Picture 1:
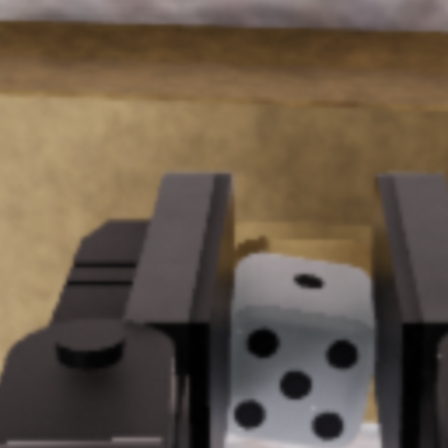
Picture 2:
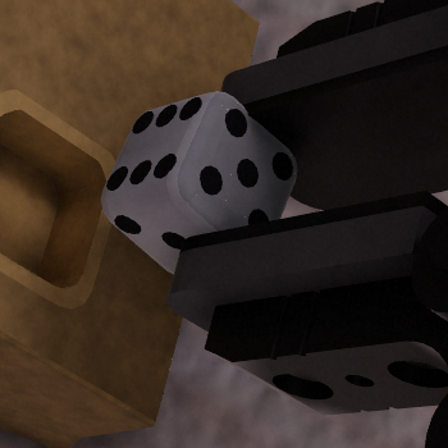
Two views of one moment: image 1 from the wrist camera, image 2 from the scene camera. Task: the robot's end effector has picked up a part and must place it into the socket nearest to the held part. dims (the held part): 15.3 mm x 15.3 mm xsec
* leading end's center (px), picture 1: (296, 316)
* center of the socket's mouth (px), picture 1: (302, 308)
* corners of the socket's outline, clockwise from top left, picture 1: (229, 236), (381, 241), (374, 378), (225, 374)
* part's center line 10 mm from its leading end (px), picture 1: (295, 359)
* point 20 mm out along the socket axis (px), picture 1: (297, 391)
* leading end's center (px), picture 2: (154, 196)
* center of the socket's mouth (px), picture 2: (40, 199)
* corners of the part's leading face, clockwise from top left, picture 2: (134, 107), (218, 183), (173, 285), (85, 210)
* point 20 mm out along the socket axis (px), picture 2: (156, 165)
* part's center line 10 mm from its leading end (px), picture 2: (214, 181)
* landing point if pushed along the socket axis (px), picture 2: (76, 218)
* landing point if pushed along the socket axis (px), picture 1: (300, 264)
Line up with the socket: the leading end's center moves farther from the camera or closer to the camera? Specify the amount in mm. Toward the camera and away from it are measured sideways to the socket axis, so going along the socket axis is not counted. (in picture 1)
5.5 mm farther
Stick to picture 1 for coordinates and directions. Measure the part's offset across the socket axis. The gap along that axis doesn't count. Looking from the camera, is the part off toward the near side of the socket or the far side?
Near side
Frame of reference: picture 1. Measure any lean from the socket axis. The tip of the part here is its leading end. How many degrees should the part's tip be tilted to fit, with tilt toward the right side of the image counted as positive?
2°
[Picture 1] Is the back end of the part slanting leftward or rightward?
It slants rightward.
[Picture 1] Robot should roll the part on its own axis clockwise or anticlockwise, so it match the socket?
anticlockwise
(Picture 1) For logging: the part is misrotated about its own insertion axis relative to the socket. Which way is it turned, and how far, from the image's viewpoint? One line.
clockwise 8 degrees
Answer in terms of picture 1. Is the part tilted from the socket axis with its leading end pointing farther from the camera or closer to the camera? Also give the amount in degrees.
0°
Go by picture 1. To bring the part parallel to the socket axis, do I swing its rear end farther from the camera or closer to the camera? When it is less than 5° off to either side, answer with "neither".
neither
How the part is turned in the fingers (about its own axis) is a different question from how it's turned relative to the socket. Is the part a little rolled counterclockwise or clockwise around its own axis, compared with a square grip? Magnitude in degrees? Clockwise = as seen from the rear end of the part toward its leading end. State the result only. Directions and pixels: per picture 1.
10° clockwise
